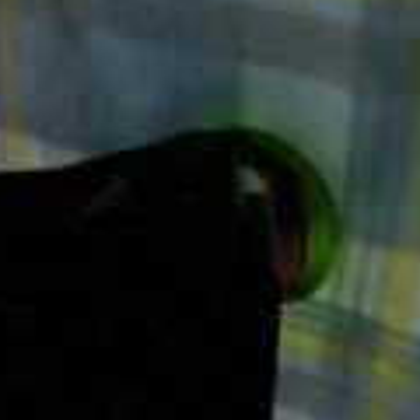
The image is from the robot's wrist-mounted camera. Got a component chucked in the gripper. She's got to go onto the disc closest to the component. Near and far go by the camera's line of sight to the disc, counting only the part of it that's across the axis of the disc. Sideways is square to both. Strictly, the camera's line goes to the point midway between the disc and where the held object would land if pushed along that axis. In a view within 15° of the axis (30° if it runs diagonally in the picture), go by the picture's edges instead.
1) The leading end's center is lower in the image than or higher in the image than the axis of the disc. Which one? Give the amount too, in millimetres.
Higher, 3.0 mm

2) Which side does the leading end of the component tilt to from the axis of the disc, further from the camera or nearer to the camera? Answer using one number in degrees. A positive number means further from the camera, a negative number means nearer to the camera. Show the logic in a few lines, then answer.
Leading end at (217, 226)
10 mm back along its center line: (201, 247)
If it were straight, that would be at (195, 245)
The difference has a component of 2.8 px nearer to the camera
At about 3.53 px/mm, that's 2.8 / 3.53 = 0.8 mm
Its tail end leans asin(0.8 / 10) = 5° that way, so its leading end points further from the camera
Final answer: 5

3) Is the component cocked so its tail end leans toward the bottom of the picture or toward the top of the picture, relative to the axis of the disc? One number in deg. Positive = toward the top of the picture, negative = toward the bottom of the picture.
-7
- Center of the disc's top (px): (236, 226)
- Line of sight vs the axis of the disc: 38°
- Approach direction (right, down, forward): [0.49, -0.44, 0.75]
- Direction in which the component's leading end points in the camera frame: [0.36, -0.49, 0.80]
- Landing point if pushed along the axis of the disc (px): (226, 218)
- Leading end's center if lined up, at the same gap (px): (227, 234)
